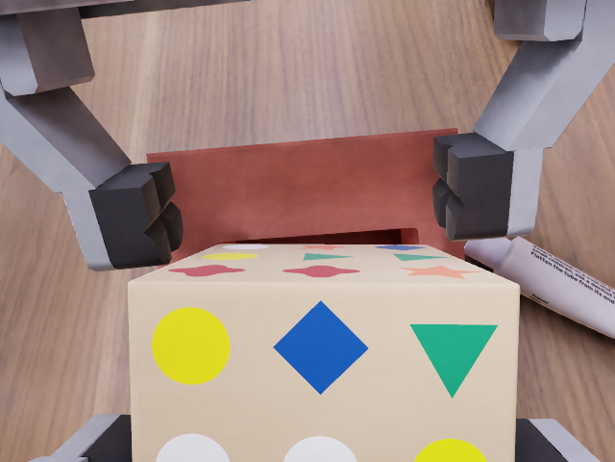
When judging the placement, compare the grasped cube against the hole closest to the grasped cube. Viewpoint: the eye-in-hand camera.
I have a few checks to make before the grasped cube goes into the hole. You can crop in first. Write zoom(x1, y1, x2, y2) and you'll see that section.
zoom(110, 112, 460, 462)
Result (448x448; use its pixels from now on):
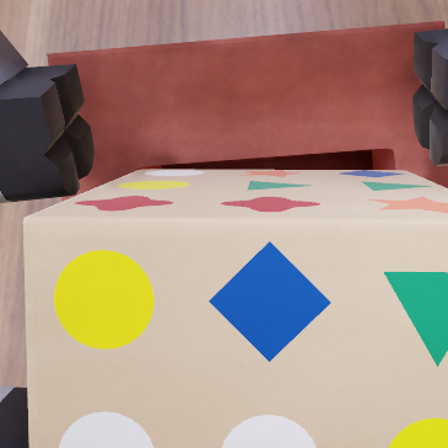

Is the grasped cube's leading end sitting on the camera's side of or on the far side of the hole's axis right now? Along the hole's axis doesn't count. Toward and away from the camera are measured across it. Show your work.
Leading end at (271, 302), hole at (273, 284)
Gap along the axis ≈ 9.4 mm
Pushed straight in, it lands at (271, 288)
Its miss has a component of 3.5 px away from the camera
Scale that way ≈ 4.33 px/mm
Offset = 3.5 / 4.33 = 0.8 mm
Final answer: far side

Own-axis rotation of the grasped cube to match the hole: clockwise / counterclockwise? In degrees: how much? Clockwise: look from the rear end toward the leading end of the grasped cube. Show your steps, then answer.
Across its leading end, its midline runs from (139, 300) to (405, 303)
Matched to the hole, that would run from (139, 310) to (405, 293)
So it's rolled about 4° clockwise
Final answer: counterclockwise, 4 degrees

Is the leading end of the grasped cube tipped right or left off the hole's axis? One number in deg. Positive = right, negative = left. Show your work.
Leading end at (271, 302)
50 mm back along its center line: (269, 432)
If it were straight, that would be at (271, 433)
The difference has a component of 1.3 px left
At about 8.01 px/mm, that's 1.3 / 8.01 = 0.2 mm
Its rear end leans asin(0.2 / 50) = 0° that way
Final answer: 0

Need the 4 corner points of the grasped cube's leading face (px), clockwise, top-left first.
(137, 168), (408, 169), (403, 433), (140, 428)

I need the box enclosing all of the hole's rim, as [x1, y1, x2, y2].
[135, 147, 409, 415]

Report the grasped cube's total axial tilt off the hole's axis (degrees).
0 degrees
